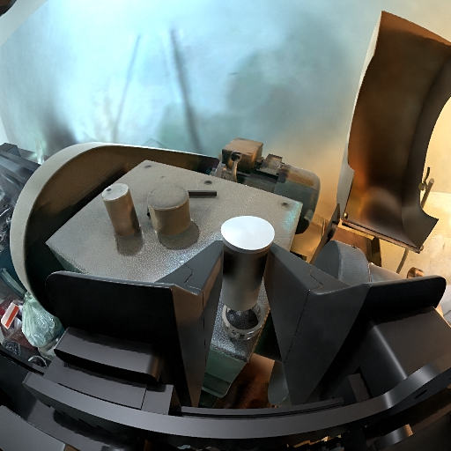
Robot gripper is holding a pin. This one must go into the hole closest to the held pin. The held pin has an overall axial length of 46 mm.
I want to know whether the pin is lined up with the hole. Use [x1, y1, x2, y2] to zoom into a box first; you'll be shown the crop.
[170, 210, 330, 370]
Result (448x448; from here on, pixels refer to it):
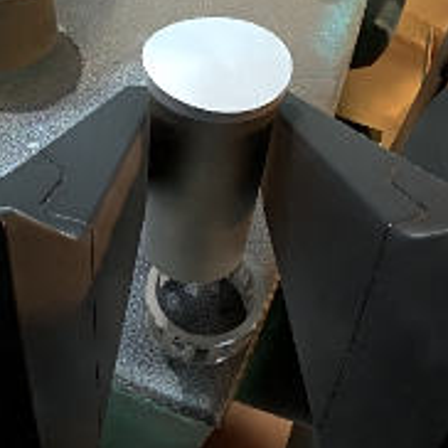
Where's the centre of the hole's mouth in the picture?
(206, 289)
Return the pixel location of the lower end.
(194, 242)
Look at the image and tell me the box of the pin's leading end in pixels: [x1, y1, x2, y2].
[143, 202, 244, 285]
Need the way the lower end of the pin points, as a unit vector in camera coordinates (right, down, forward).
[-0.03, 0.79, 0.61]
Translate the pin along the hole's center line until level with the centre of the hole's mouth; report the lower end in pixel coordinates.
(190, 261)
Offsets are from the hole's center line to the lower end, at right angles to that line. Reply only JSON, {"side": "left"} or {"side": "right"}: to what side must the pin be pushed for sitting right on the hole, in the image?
{"side": "right"}
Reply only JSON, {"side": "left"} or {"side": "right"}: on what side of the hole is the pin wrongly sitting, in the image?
{"side": "left"}
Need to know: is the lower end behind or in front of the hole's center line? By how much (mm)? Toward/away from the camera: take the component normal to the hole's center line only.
Behind, 5.4 mm
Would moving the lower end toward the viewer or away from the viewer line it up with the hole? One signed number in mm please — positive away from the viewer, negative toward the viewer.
-5.4
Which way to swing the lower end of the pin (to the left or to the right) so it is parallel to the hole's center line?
Left
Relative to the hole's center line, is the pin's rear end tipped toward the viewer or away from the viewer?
Away
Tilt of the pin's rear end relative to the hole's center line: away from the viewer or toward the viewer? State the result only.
Away
